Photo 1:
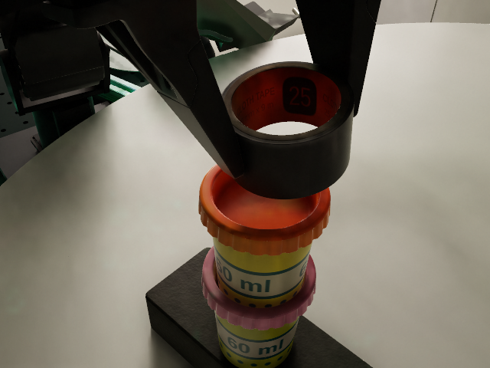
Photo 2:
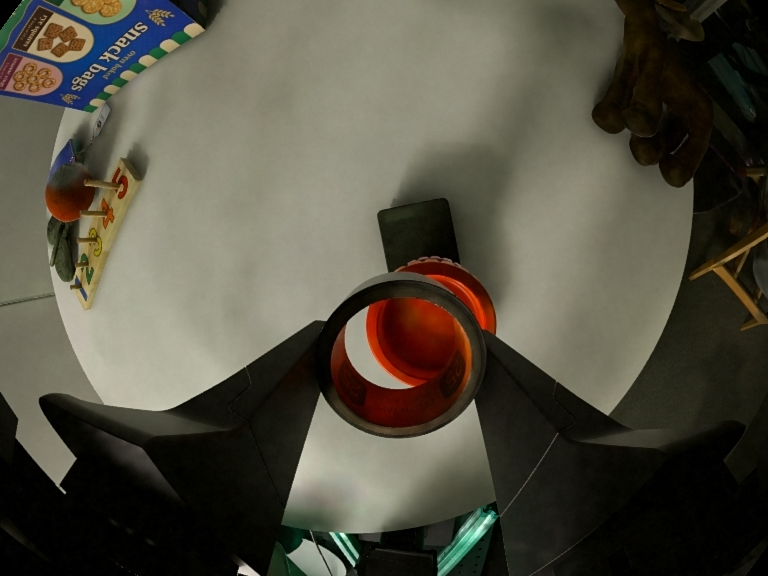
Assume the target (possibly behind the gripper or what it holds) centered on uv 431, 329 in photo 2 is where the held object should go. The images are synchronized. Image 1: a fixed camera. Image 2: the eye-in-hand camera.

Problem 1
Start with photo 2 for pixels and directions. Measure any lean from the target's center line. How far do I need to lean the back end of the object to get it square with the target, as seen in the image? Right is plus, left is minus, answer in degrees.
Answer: -7°
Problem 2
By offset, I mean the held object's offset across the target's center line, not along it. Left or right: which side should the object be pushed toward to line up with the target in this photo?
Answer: right
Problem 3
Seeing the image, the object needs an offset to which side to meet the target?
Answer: The right
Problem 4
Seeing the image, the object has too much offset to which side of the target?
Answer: The left
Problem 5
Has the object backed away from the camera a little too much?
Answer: Yes
